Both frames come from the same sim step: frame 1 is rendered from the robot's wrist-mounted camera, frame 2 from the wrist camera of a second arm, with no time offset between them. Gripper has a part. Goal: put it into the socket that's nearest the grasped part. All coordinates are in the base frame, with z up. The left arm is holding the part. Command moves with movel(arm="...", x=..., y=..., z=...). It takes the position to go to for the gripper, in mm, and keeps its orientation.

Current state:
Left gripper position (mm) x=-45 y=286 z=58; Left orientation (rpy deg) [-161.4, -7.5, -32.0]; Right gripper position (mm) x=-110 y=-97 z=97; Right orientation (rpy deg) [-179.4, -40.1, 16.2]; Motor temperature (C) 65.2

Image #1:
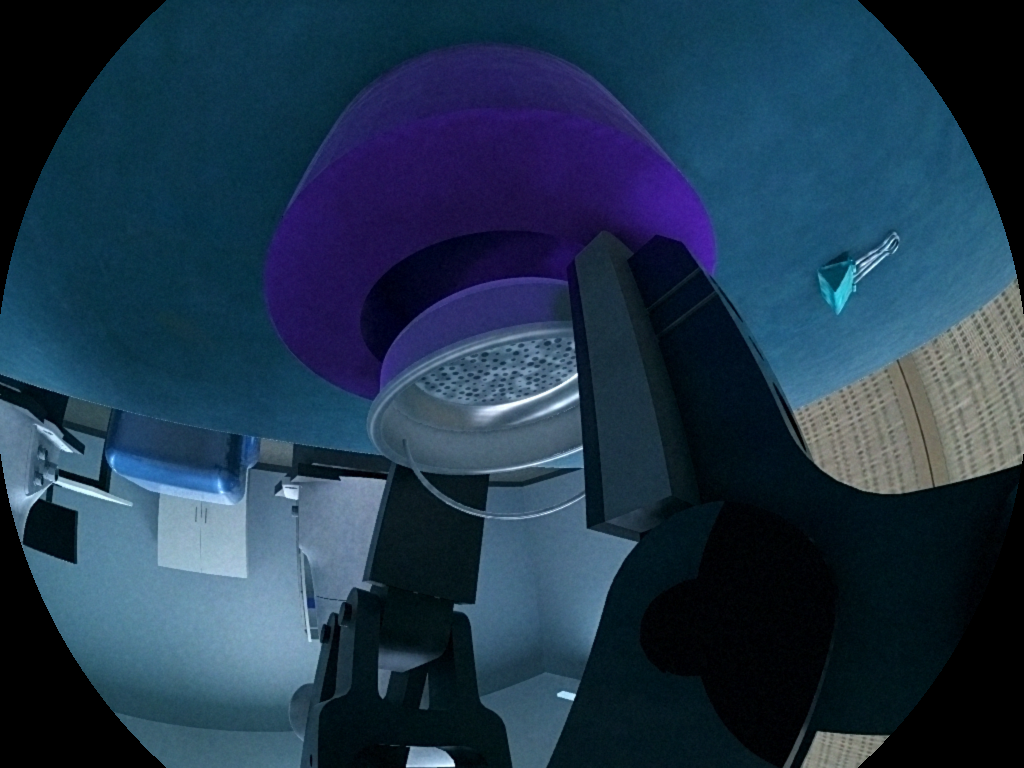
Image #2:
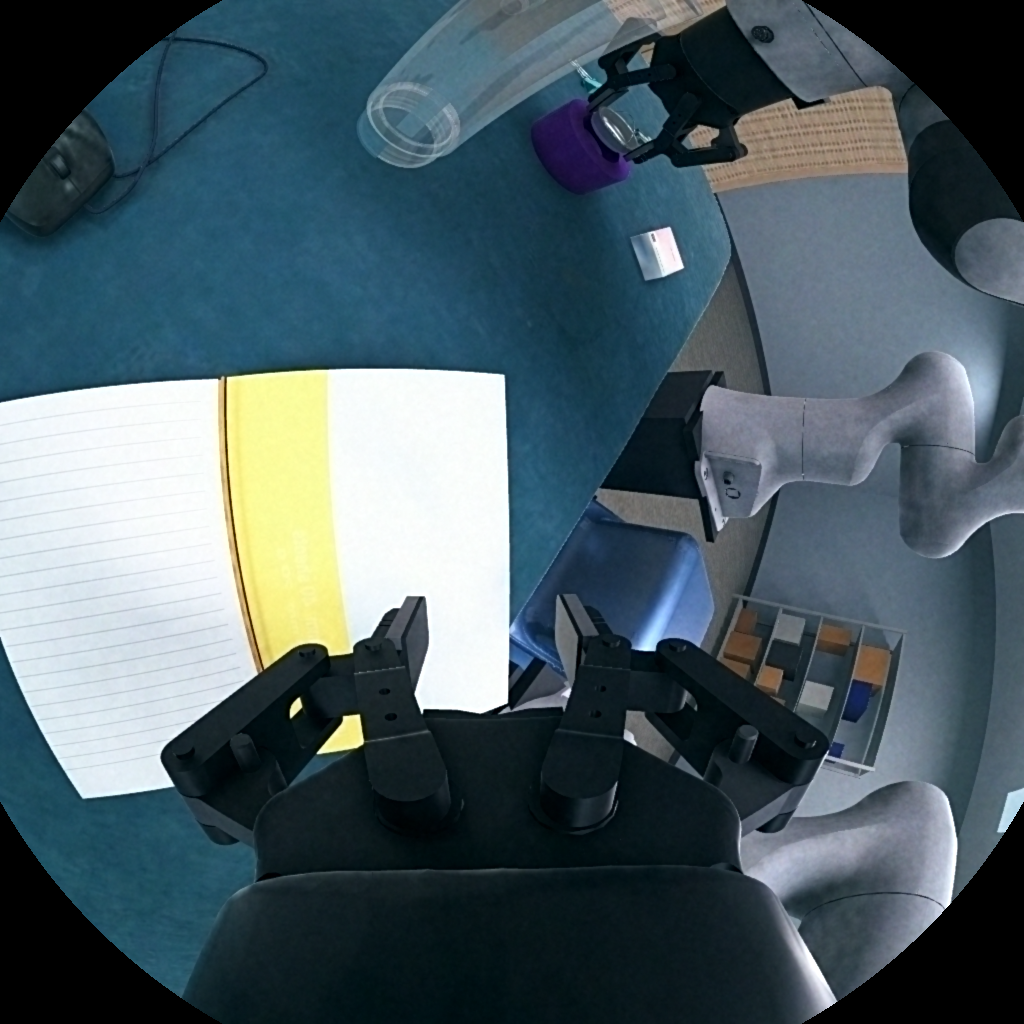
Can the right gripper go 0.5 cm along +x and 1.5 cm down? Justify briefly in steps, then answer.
Now at x=-110 y=-97 z=97
Move by x=5 y=0 z=-15
x: -110 + 5 = -105
y: -97 + 0 = -97
z: 97 - 15 = 82
Final answer: movel(arm="right", x=-105, y=-97, z=82)

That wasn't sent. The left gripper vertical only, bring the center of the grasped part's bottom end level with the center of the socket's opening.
movel(arm="left", x=-45, y=286, z=53)
